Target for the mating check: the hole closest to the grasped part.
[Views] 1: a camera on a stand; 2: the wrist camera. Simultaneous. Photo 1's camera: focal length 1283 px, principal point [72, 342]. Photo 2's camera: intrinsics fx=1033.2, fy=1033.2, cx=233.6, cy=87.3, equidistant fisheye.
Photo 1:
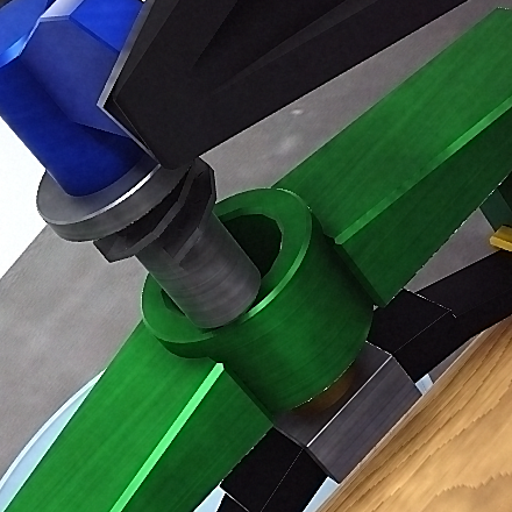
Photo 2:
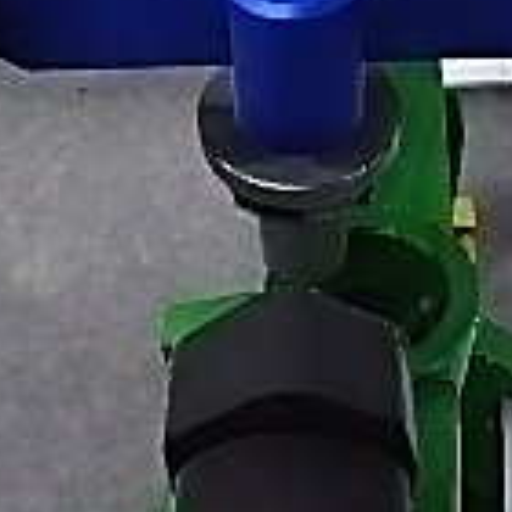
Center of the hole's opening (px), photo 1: [221, 261]
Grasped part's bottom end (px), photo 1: [229, 302]
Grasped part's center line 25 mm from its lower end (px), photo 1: [131, 182]
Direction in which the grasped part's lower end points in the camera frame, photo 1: [0.59, 0.62, 0.52]
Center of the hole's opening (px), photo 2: [372, 288]
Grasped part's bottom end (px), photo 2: [303, 253]
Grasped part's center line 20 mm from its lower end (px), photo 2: [300, 163]
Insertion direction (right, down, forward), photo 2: [0.07, 0.70, 0.71]
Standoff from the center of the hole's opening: 1 mm
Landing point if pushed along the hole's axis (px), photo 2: [304, 256]
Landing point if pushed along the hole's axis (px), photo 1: [232, 305]

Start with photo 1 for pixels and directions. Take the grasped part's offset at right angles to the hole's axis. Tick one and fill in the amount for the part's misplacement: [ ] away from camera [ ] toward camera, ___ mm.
Toward camera, 11 mm

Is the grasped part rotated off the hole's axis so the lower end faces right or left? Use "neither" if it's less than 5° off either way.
neither

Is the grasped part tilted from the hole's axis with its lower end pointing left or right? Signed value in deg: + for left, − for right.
1

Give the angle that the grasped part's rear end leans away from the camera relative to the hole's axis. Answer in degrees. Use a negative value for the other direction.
0

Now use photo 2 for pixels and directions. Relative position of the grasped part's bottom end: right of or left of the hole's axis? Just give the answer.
Left
